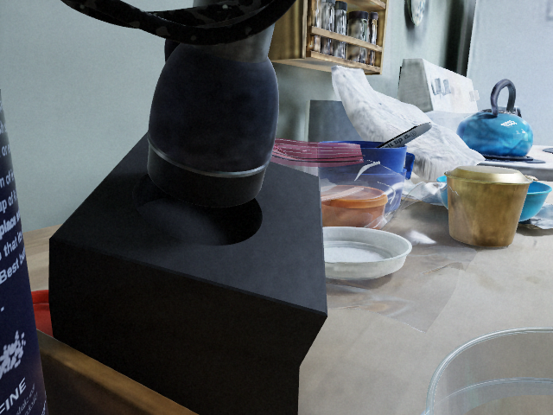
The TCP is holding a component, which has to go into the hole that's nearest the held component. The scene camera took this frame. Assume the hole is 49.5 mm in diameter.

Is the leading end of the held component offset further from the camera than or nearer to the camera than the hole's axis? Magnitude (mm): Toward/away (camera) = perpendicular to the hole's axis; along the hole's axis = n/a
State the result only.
Further, 3.1 mm
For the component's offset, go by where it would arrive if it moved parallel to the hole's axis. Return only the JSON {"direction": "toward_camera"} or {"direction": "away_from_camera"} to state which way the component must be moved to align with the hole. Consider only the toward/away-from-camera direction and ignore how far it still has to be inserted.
{"direction": "toward_camera"}
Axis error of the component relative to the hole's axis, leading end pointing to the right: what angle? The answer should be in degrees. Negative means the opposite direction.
3.7
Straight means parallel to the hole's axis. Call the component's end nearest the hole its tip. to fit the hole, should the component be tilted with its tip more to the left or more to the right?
left
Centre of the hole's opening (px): (200, 202)
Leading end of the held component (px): (206, 175)
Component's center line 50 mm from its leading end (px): (229, 37)
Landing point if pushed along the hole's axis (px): (200, 197)
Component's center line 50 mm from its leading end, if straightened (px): (240, 39)
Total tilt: 3.7°
